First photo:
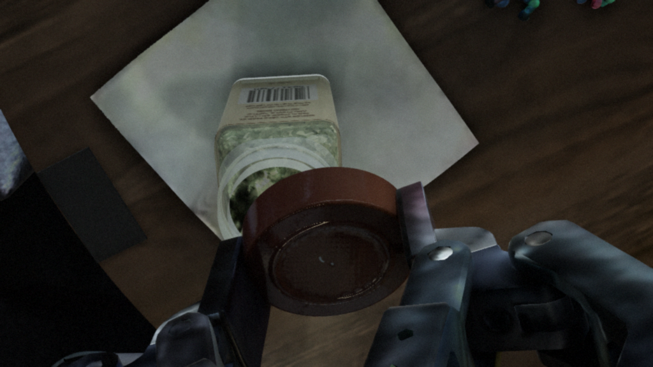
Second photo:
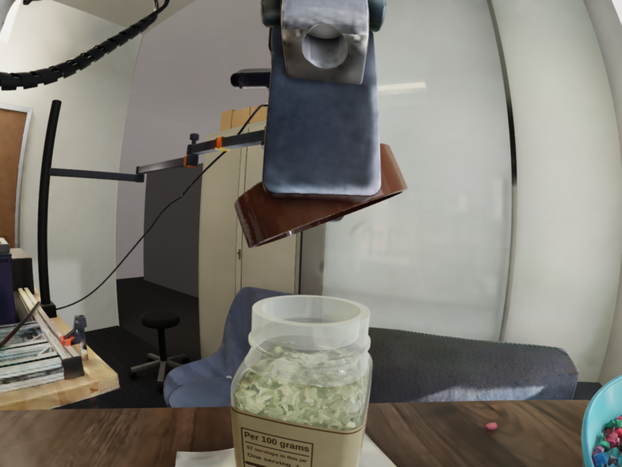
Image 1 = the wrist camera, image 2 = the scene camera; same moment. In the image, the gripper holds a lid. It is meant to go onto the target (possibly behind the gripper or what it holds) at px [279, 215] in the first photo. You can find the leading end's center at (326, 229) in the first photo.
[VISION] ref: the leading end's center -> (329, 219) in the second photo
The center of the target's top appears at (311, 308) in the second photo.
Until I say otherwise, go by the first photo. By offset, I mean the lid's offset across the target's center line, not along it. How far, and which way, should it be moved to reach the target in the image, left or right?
13.1 mm left
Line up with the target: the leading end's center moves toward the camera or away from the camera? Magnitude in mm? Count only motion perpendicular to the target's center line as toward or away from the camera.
Away, 7.5 mm
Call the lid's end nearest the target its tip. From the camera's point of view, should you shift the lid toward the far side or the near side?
The far side
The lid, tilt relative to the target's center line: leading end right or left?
Left
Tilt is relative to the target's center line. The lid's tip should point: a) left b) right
b
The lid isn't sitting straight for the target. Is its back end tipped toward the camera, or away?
Away
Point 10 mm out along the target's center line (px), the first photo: (279, 229)
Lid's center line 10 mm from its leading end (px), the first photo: (331, 257)
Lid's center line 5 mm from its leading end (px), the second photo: (322, 202)
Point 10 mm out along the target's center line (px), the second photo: (312, 277)
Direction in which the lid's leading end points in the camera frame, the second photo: [0.35, 0.94, 0.00]
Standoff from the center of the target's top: 28.2 mm
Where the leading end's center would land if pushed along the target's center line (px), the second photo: (324, 322)
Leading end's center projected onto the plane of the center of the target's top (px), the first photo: (322, 191)
